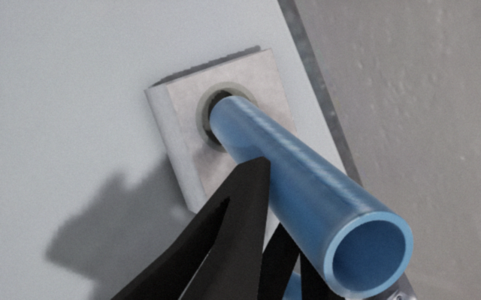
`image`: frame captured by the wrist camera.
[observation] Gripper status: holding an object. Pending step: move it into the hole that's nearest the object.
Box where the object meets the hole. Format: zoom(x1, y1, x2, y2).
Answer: zoom(150, 0, 370, 220)
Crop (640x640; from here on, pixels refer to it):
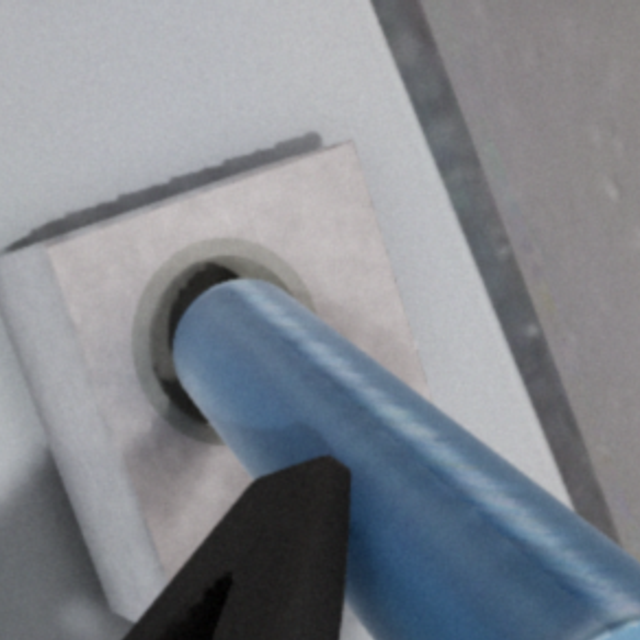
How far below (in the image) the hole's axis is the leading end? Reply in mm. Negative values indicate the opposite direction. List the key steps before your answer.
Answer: Leading end at (241, 347), hole at (229, 342)
Gap along the axis ≈ 5.4 mm
Pushed straight in, it lands at (227, 348)
Its miss has a component of 5.8 px down in the image
Scale that way ≈ 6.27 px/mm
Offset = 5.8 / 6.27 = 0.9 mm
So: 0.9
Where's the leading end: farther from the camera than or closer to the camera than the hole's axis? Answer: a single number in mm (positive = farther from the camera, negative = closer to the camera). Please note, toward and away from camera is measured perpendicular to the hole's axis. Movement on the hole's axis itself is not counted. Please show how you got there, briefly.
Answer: Leading end at (241, 347), hole at (229, 342)
Gap along the axis ≈ 5.4 mm
Pushed straight in, it lands at (227, 348)
Its miss has a component of 2.7 px closer to the camera
Scale that way ≈ 5.68 px/mm
Offset = 2.7 / 5.68 = 0.5 mm
So: -0.5
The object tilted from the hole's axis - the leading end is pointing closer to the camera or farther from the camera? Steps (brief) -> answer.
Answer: Leading end at (241, 347)
50 mm back along its center line: (349, 455)
If it were straight, that would be at (422, 344)
The difference has a component of 63.2 px closer to the camera
At about 7.07 px/mm, that's 63.2 / 7.07 = 8.9 mm
Its tail end leans asin(8.9 / 50) = 10° that way, so its leading end points farther from the camera
So: Farther
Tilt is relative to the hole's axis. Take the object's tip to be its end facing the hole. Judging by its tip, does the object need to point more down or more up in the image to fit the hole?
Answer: down
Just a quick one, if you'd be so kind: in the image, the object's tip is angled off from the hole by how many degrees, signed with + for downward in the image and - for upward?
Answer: -15°
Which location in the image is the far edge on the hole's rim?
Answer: (305, 340)
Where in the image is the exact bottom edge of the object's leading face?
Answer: (238, 414)
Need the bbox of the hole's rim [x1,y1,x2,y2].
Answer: [149, 256, 305, 427]
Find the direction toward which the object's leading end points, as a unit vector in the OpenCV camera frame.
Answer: [-0.27, -0.32, 0.91]
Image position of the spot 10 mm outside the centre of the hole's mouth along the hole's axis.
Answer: (257, 341)
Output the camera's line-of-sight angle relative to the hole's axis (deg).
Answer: 25
